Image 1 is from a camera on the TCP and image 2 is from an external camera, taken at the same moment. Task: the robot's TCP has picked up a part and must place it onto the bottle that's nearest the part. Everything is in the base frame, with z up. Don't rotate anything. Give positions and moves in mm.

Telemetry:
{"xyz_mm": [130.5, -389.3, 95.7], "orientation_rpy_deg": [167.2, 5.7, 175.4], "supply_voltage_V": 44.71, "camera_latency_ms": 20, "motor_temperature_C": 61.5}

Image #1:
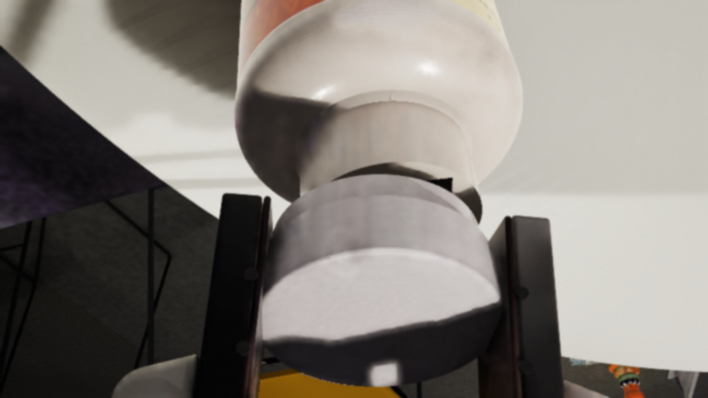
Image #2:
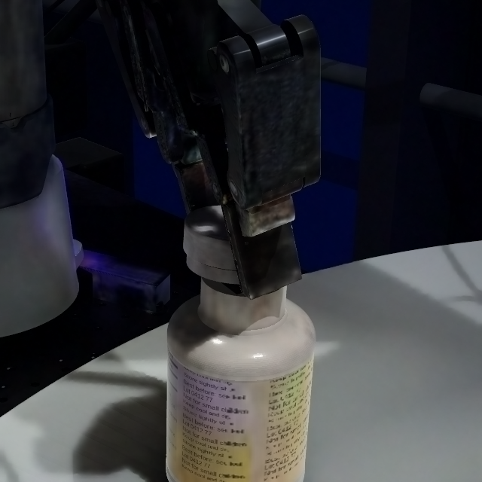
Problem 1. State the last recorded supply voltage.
44.71 V
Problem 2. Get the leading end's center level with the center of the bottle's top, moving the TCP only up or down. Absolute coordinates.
[130.5, -389.3, 92.0]
